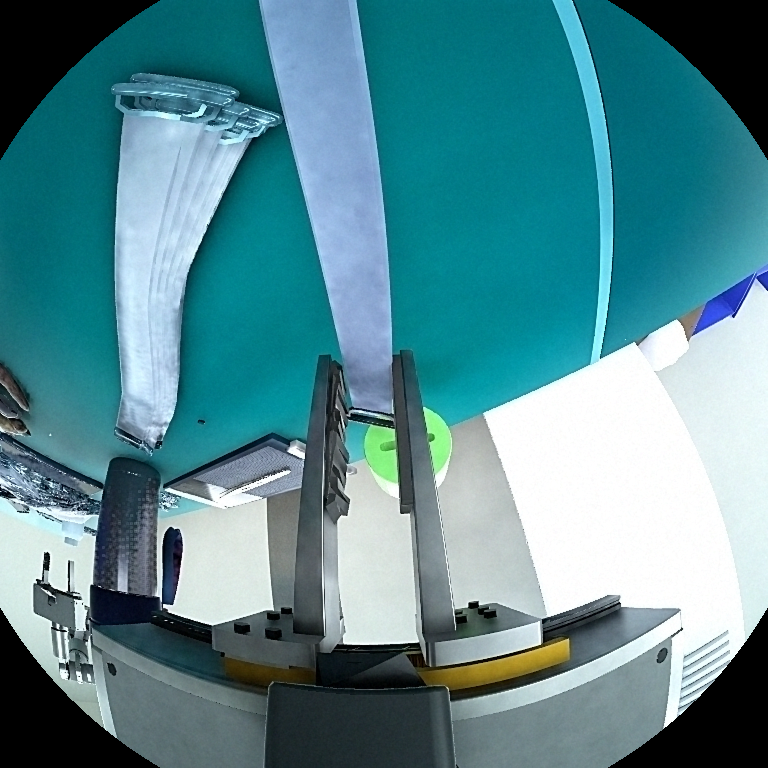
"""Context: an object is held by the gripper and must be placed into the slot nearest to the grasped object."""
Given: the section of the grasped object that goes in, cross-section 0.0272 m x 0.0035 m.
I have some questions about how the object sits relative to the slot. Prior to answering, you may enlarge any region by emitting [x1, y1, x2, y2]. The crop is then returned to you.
[230, 240, 510, 520]
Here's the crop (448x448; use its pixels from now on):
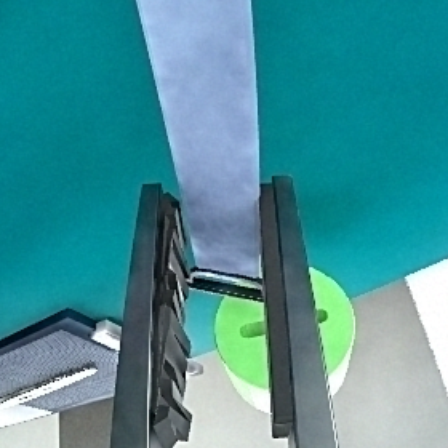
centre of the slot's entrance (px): (283, 323)
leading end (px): (228, 294)
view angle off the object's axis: 28°
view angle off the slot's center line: 24°
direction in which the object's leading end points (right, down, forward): [0.08, 0.56, 0.82]
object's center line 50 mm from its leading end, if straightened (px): (191, 173)

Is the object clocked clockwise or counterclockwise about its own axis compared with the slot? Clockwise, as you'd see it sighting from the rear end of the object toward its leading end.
clockwise

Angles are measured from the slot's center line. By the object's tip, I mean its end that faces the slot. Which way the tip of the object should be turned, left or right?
It should be turned to the right.

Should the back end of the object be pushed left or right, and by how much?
Left, 2°

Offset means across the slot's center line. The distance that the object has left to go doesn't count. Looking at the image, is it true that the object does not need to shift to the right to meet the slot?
No

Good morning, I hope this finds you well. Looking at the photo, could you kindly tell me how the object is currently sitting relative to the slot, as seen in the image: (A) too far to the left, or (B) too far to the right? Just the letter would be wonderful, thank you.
A
